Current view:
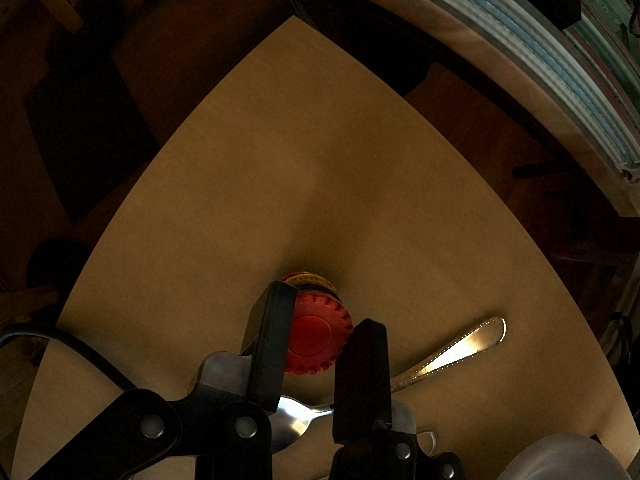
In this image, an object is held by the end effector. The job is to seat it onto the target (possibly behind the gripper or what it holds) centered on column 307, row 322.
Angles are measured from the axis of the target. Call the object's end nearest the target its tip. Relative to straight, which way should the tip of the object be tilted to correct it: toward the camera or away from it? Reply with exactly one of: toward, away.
away

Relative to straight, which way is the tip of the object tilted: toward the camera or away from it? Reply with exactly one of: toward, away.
toward

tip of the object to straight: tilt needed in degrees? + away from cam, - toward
+10°

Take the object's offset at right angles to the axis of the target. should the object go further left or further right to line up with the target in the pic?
further right

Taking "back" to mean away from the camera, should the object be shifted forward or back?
back

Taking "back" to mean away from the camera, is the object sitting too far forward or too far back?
too far forward

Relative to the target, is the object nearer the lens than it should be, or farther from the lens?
Nearer
